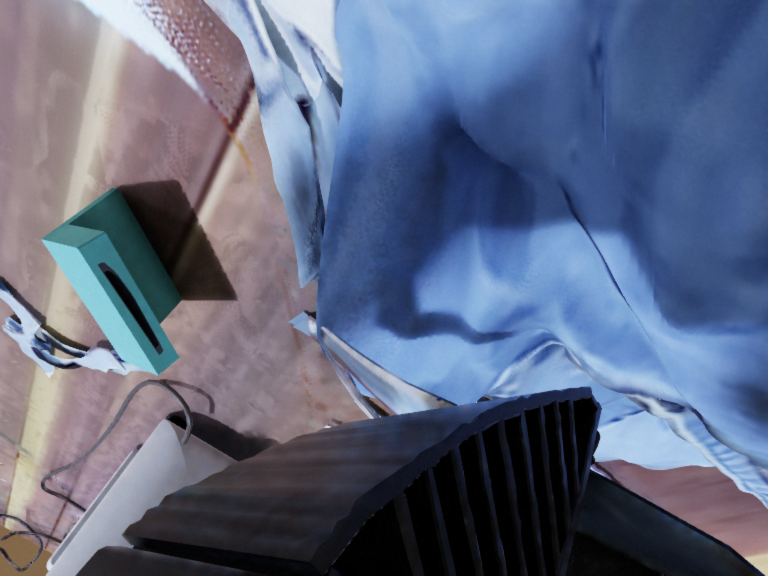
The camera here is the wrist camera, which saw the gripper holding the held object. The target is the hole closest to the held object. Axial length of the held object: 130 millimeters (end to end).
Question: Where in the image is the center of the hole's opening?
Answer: (135, 309)

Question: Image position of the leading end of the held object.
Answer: (343, 381)

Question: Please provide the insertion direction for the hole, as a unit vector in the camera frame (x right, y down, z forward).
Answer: [-0.80, -0.16, 0.58]

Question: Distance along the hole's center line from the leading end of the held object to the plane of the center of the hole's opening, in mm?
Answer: 114.5 mm

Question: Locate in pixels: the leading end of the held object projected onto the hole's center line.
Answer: (336, 377)

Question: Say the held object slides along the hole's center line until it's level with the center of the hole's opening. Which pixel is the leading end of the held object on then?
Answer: (143, 312)

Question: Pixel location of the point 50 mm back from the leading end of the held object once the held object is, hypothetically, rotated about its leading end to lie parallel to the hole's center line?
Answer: (491, 431)

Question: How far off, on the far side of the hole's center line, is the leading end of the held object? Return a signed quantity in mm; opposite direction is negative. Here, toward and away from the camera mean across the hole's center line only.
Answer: +4.3

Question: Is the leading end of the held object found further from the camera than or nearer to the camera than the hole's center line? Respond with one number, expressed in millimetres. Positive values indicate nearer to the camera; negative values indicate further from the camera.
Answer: -4.3

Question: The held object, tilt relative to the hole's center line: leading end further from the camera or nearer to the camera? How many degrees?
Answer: further, 31 deg

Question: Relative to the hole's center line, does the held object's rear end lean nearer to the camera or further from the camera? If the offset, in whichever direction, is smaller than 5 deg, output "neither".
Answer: nearer
